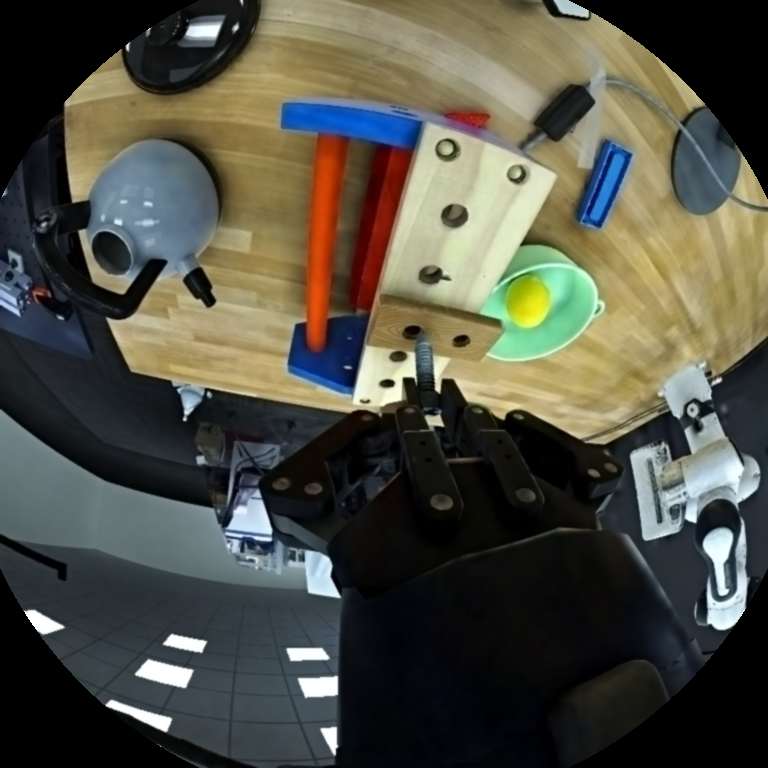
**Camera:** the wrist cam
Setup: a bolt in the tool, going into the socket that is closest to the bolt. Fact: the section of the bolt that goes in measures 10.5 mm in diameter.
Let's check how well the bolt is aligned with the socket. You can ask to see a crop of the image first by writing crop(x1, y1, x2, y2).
crop(360, 300, 460, 400)
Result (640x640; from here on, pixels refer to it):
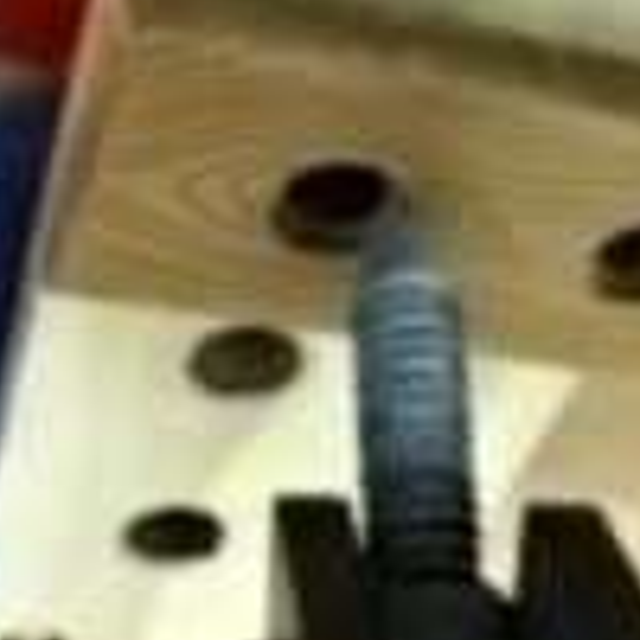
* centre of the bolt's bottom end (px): [400, 233]
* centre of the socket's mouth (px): [336, 210]
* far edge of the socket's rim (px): [343, 251]
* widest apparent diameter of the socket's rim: 130 px
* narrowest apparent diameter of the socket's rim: 85 px
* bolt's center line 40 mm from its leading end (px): [424, 596]
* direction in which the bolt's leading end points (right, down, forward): [0.01, -0.91, 0.42]
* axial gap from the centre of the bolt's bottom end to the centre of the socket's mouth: 2.2 mm
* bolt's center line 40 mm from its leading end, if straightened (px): [449, 572]
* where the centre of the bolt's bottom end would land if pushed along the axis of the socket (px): [398, 218]
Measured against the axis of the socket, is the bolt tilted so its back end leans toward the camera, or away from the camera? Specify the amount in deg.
away, 6°
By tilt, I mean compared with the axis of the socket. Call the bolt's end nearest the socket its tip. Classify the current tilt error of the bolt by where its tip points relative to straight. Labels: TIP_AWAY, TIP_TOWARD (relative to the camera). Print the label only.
TIP_TOWARD
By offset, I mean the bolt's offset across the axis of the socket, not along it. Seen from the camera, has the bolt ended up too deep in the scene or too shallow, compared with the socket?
Too deep
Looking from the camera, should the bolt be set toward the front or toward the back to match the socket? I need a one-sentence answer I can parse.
It should be set toward the front.
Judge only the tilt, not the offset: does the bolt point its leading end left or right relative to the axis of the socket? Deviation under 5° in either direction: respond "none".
none
